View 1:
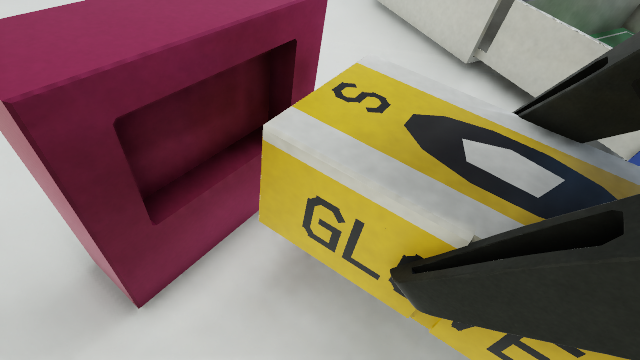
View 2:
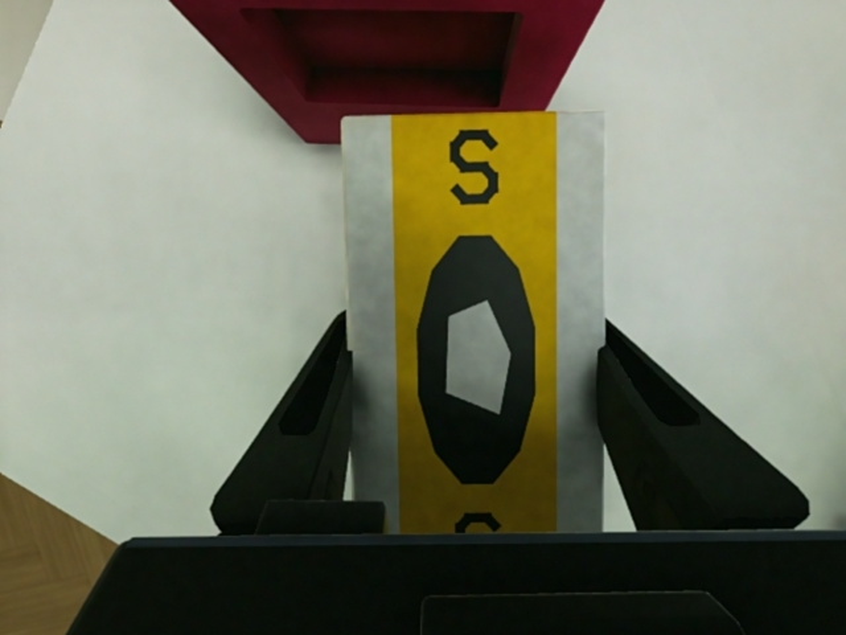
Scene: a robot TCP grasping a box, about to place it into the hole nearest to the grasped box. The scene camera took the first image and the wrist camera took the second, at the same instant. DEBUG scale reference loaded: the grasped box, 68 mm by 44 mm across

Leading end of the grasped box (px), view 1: (315, 132)
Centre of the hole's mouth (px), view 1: (227, 129)
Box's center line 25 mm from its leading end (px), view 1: (372, 161)
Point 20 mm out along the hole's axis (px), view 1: (268, 157)
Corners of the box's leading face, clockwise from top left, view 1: (260, 123), (369, 51), (346, 136), (256, 221)
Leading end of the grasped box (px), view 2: (465, 145)
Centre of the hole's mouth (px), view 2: (391, 67)
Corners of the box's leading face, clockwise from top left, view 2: (339, 114), (608, 107), (551, 167), (367, 171)
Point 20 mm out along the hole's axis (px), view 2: (388, 134)
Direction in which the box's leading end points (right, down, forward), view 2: [-0.02, -1.00, -0.05]
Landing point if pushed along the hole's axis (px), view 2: (470, 71)
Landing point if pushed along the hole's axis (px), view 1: (273, 105)

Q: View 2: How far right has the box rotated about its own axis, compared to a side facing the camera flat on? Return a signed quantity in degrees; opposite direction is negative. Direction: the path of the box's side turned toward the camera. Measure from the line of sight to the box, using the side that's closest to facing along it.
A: 6

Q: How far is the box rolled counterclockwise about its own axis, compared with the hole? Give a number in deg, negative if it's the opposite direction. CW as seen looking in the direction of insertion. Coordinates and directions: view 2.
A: -3

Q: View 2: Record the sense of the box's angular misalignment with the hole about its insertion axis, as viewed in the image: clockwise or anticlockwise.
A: clockwise

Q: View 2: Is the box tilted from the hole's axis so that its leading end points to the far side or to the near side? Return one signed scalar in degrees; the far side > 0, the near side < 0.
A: 1

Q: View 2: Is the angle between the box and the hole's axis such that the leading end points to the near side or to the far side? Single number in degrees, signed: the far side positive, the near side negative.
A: 1

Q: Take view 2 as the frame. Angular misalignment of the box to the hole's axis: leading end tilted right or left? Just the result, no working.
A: Left

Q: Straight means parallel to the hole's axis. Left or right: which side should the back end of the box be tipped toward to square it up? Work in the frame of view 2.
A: Left

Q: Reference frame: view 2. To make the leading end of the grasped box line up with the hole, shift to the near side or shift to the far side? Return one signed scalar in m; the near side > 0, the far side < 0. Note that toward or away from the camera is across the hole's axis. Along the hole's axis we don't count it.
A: -0.0007

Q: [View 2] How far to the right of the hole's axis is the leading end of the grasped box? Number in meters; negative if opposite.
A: 0.0242

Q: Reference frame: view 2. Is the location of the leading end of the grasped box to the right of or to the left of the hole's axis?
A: Right
